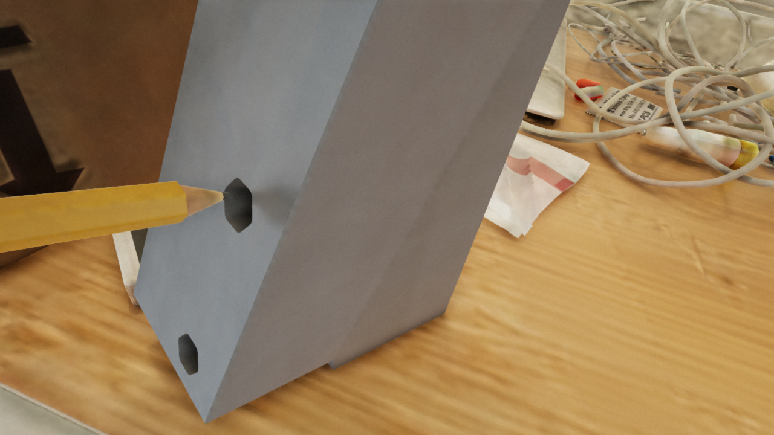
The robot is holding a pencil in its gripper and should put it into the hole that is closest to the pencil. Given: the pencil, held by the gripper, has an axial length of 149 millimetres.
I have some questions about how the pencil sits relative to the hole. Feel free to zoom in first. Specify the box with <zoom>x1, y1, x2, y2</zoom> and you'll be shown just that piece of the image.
<zoom>60, 40, 310, 290</zoom>
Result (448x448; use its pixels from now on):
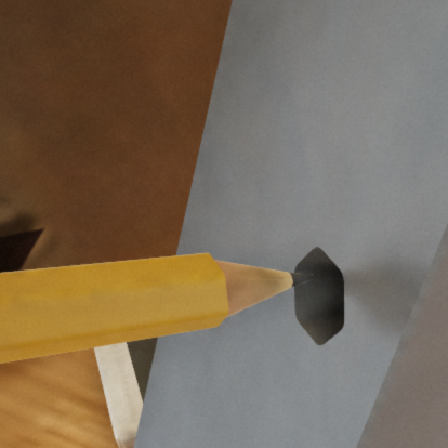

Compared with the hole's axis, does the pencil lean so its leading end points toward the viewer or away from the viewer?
Toward

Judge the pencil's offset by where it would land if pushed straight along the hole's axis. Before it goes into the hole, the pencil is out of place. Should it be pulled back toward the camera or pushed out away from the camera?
Pushed out

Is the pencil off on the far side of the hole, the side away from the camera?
No

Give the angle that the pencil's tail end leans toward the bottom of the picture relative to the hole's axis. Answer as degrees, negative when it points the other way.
3

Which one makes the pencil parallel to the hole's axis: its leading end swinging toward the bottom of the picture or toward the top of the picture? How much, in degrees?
3° down

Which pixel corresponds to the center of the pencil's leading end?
[313, 276]

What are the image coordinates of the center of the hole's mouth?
[318, 296]

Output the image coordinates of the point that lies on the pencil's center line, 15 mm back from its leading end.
[180, 294]

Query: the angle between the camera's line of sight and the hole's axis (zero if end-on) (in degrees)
59

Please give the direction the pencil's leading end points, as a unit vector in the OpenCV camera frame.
[0.66, -0.16, 0.74]

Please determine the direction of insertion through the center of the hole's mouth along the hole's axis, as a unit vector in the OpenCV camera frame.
[0.63, -0.10, 0.77]

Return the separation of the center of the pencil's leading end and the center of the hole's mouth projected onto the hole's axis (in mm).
1.4

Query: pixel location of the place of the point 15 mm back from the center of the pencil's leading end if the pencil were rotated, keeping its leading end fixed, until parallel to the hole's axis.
[182, 285]
